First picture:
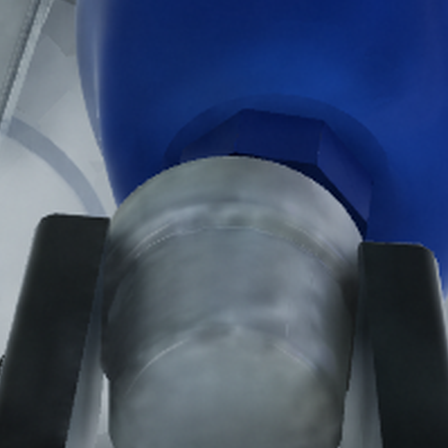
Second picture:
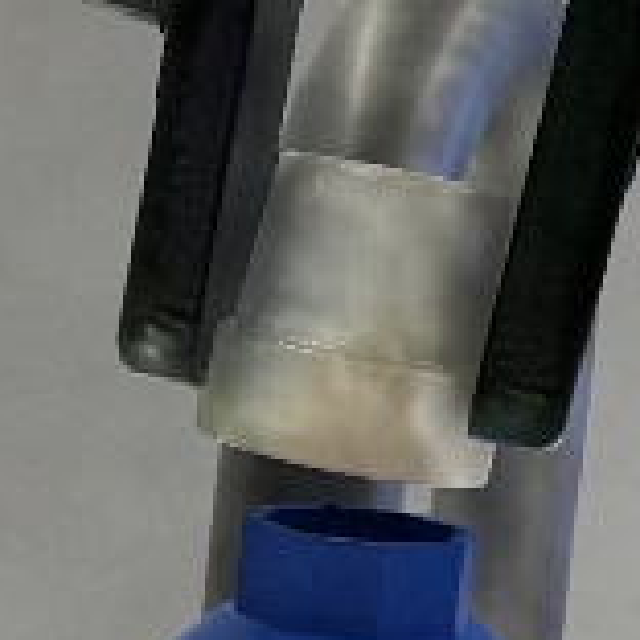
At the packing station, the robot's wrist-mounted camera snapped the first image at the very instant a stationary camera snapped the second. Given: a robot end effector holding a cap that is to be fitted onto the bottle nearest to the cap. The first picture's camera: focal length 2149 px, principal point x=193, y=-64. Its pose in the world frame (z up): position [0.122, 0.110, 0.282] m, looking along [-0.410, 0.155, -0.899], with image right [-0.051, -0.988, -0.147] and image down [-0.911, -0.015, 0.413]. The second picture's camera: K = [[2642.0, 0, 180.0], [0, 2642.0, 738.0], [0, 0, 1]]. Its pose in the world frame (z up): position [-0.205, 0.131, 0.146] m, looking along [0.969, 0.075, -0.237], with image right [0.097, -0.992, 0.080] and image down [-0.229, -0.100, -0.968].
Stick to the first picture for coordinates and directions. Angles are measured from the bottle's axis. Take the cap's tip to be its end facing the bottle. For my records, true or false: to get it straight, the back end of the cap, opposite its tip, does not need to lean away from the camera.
False

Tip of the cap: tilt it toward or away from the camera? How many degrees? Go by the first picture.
Toward, 2°

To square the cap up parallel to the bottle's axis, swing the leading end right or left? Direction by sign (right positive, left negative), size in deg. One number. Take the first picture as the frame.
6

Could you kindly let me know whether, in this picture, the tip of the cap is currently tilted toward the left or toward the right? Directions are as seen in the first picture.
The tip is tilted toward the left.

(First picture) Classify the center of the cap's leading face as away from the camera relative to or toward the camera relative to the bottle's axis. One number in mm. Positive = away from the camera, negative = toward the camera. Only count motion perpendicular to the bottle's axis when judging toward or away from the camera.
0
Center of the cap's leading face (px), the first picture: x=232, y=272
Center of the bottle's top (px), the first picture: x=263, y=242
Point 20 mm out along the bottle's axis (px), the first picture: x=236, y=370
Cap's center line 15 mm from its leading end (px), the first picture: x=228, y=369
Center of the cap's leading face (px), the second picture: x=338, y=456
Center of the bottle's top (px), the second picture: x=360, y=522
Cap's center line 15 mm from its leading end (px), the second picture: x=376, y=276
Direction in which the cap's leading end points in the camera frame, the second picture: [-0.19, 0.95, 0.24]
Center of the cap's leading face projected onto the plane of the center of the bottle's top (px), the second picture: x=332, y=519
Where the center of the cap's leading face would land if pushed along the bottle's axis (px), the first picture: x=239, y=241
